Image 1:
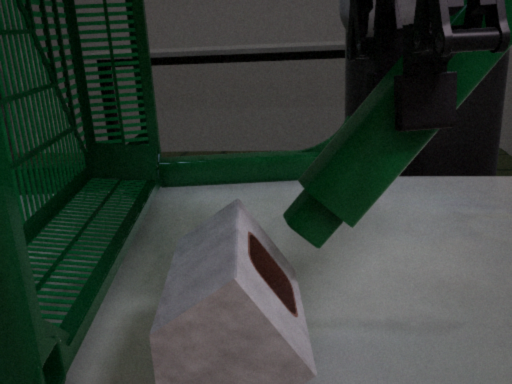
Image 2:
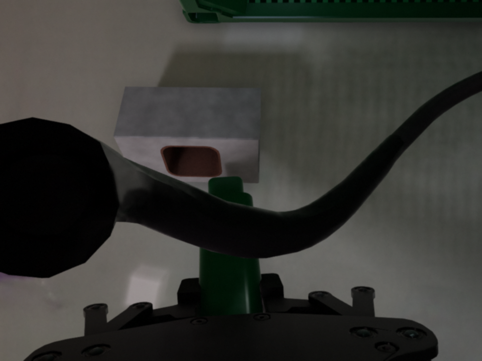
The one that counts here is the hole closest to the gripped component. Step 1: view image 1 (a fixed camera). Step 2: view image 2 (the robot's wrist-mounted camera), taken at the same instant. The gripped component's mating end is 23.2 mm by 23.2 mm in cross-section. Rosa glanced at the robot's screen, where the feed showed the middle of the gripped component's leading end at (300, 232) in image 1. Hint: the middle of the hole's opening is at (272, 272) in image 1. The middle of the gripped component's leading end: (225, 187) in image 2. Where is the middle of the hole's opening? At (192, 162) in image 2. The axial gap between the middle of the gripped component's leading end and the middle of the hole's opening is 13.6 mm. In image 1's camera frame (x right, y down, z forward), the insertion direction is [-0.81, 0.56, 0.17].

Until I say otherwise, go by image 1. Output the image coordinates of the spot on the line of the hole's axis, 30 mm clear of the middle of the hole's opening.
(345, 224)
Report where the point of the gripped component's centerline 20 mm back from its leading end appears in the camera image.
(335, 191)
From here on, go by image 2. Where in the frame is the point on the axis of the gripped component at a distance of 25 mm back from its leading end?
(228, 230)
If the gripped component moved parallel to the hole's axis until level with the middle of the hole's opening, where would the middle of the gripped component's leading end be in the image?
(227, 163)
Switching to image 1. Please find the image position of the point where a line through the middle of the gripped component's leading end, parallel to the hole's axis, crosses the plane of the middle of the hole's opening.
(270, 252)
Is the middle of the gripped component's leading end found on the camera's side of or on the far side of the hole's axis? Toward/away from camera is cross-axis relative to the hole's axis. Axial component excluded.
Far side
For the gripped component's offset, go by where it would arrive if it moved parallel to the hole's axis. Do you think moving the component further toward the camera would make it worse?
No
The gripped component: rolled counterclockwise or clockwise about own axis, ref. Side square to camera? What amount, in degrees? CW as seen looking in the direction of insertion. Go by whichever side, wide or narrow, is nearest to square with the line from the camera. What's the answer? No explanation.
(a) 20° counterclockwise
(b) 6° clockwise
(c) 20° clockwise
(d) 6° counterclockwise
a
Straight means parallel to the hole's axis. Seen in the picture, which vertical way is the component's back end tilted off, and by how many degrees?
Up, 16°
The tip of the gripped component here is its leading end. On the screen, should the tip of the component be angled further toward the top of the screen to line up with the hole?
Yes
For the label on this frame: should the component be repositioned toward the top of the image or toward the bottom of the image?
Bottom
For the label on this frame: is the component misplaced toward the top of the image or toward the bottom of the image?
Top
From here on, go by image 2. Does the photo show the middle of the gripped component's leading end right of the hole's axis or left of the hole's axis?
Right
